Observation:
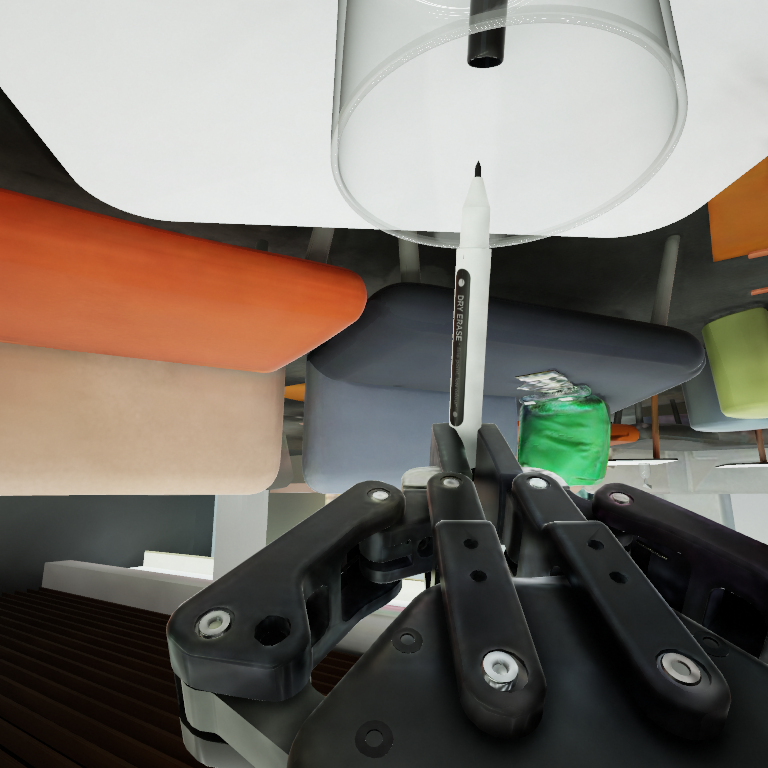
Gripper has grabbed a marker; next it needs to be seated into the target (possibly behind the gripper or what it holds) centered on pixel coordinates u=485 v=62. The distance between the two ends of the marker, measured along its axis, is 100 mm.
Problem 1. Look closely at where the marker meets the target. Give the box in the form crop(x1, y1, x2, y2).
crop(340, 20, 620, 300)
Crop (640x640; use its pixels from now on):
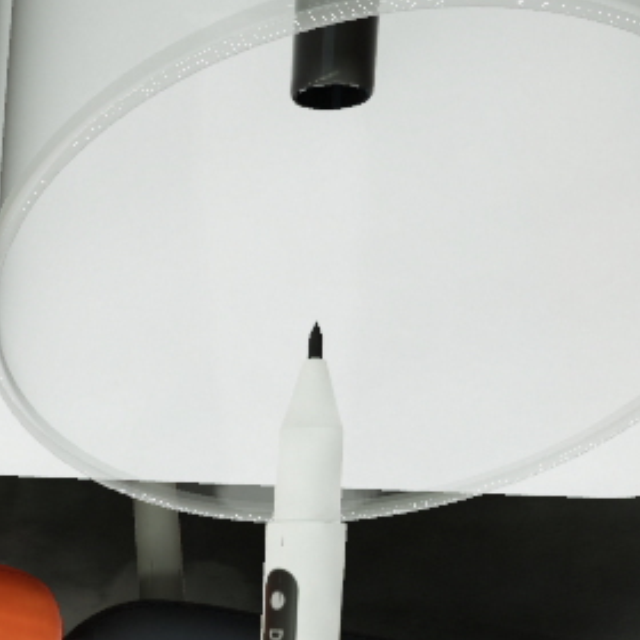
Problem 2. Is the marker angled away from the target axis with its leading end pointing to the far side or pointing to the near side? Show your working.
If it were straight, the marker would be seen about 82° from end-on
It's seen about 77° from end-on
Its back end leans 82 - 77 = 5° to the near side, so its leading end points to the far side
So: far side
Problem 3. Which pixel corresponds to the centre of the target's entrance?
[331, 96]
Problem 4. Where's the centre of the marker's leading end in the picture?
[316, 319]
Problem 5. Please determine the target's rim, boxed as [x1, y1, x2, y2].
[295, 84, 367, 108]
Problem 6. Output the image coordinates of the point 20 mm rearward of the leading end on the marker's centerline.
[308, 479]
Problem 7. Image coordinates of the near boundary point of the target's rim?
[332, 84]
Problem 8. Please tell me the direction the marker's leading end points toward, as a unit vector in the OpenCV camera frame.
[0.02, -0.98, -0.20]
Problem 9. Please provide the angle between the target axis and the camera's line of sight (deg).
73
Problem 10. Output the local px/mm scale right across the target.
8.2
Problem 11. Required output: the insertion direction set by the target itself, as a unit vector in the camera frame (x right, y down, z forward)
[0.01, -0.96, -0.28]
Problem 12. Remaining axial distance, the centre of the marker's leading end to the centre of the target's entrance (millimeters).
25.4 mm
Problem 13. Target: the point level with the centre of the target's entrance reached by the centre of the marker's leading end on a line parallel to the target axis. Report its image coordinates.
[329, 97]
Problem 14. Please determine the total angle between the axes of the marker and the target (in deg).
5
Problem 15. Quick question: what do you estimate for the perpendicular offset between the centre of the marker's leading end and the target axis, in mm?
0.4
